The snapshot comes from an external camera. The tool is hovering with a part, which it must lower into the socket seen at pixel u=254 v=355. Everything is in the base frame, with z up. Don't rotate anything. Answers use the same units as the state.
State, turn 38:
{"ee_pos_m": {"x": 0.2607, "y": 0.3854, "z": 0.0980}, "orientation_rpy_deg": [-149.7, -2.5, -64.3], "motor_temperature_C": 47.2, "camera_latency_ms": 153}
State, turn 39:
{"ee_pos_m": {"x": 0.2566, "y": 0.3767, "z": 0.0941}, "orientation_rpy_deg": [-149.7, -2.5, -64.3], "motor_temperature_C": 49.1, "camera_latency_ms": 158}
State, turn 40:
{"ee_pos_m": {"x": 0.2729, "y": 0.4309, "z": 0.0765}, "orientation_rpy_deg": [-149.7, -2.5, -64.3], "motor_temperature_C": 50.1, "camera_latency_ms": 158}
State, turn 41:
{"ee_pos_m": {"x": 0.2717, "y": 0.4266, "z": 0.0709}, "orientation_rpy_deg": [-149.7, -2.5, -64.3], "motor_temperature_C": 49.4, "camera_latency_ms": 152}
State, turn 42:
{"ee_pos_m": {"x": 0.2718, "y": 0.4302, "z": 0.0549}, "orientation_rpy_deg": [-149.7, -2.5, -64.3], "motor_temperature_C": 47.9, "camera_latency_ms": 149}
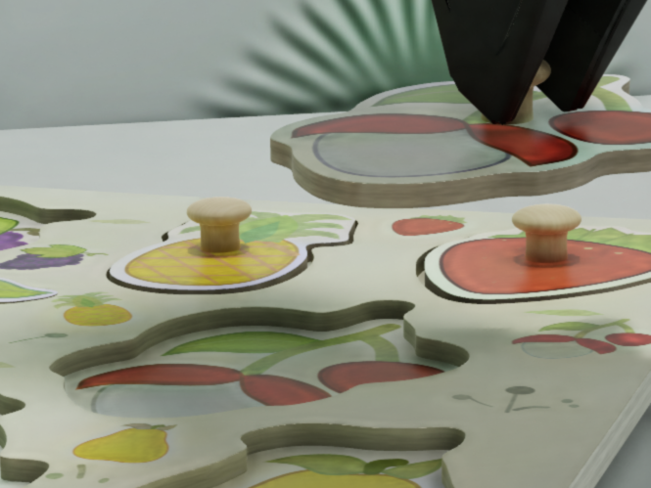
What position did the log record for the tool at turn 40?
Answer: {"x": 0.2729, "y": 0.4309, "z": 0.0765}
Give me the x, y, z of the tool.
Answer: {"x": 0.2718, "y": 0.4302, "z": 0.0549}
